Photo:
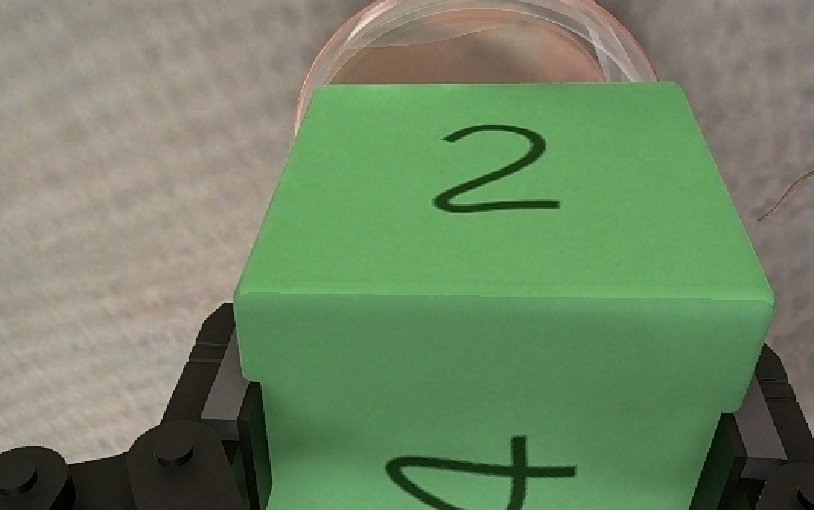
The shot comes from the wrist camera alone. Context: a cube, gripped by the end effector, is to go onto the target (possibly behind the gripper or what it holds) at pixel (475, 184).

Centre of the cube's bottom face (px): (481, 237)
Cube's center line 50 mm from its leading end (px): (479, 397)
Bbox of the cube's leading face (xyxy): [311, 66, 682, 374]
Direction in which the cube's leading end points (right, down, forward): [0.08, -0.61, 0.79]
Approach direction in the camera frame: [0.09, -0.62, 0.78]
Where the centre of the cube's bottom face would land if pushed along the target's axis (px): (481, 226)
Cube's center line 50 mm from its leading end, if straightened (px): (475, 400)
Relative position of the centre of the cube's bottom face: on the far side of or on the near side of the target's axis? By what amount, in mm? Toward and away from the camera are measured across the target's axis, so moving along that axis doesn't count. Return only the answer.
Far side, 10.6 mm
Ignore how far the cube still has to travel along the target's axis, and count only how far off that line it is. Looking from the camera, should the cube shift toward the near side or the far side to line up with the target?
Near side
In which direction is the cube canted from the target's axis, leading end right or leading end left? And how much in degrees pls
Left, 0.7 degrees
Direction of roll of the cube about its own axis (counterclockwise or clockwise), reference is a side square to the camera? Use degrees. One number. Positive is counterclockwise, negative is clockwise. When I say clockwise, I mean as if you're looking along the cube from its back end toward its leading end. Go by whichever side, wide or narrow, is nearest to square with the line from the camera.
-3.3
